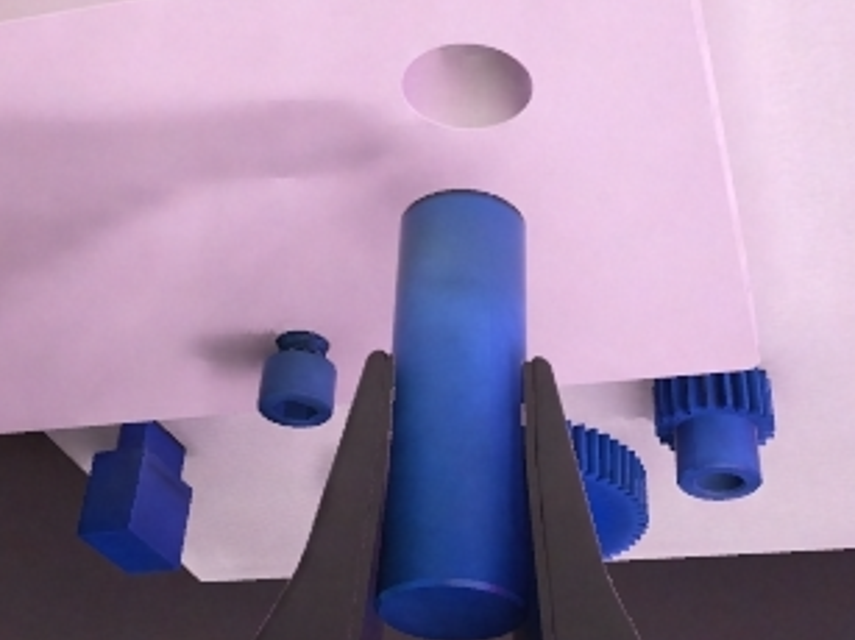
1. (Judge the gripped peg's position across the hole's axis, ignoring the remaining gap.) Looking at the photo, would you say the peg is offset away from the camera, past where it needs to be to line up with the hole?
Yes
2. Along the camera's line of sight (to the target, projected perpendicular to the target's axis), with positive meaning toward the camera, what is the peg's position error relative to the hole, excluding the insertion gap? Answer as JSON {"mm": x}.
{"mm": -7}
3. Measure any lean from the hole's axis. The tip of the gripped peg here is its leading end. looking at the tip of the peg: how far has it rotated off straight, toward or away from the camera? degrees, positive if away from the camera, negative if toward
+2°
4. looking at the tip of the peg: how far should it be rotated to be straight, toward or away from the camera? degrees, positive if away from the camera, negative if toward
-2°
